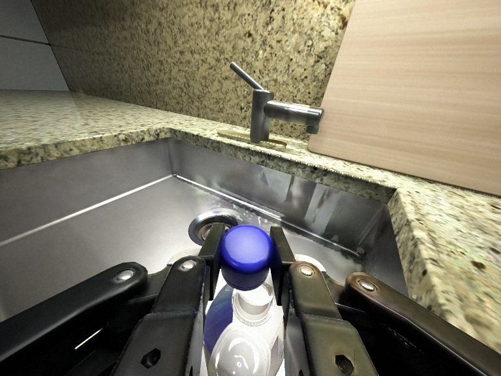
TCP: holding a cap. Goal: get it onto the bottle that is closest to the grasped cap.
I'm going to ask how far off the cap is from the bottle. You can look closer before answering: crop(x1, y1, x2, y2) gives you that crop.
crop(200, 230, 310, 340)
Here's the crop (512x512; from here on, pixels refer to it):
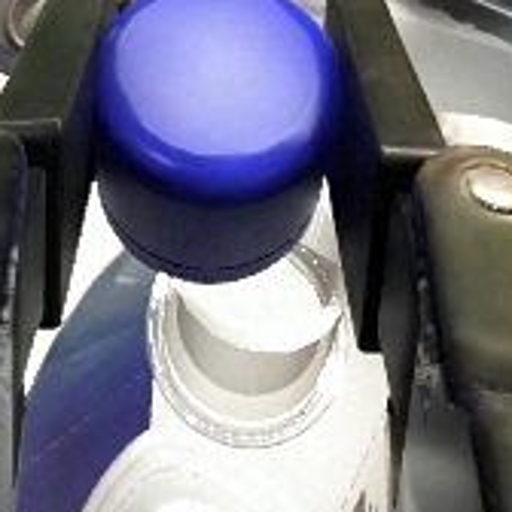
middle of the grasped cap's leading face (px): [209, 162]
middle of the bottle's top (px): [262, 247]
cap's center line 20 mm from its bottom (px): [217, 72]
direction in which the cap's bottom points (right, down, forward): [-0.07, 0.81, 0.58]
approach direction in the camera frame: [-0.08, 0.85, 0.52]
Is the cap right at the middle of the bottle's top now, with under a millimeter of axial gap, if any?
no
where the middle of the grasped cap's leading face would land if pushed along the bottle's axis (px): [204, 213]
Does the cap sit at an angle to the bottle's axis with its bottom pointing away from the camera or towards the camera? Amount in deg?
away, 4 degrees
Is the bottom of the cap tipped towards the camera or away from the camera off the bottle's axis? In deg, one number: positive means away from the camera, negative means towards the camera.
+4
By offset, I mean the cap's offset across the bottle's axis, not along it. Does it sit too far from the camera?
Yes.
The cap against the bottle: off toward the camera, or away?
away
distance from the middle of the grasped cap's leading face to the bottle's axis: 9.2 mm
